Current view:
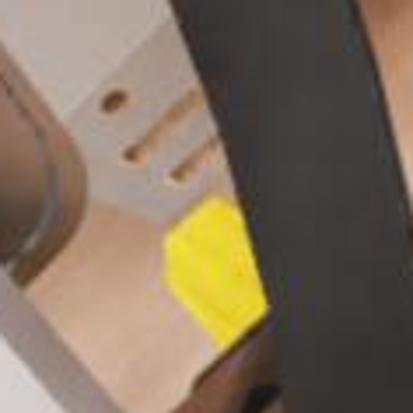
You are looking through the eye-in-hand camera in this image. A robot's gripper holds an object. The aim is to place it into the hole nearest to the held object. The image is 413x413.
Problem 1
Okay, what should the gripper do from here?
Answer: Tilt the object's back end 5° left, pivoting on its leading end. Turn it 9° counterclockwise, as seen from its back end. Move the object 3.8 mm right. Then guide it straight in.
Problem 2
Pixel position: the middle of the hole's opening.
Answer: (165, 126)
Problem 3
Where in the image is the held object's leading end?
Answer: (192, 218)
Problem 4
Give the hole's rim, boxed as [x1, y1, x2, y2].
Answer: [122, 87, 208, 163]
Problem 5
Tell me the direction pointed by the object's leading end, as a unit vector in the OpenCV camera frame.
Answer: [-0.48, -0.67, 0.57]
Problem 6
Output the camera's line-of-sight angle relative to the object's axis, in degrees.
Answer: 58°
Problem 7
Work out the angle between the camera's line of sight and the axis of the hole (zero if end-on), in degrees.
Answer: 53°
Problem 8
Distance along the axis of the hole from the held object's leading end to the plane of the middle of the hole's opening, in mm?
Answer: 21.2 mm
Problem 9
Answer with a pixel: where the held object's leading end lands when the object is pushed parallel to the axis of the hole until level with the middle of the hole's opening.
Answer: (147, 135)
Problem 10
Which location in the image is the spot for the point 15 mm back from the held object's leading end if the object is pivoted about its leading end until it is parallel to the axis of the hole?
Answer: (226, 283)
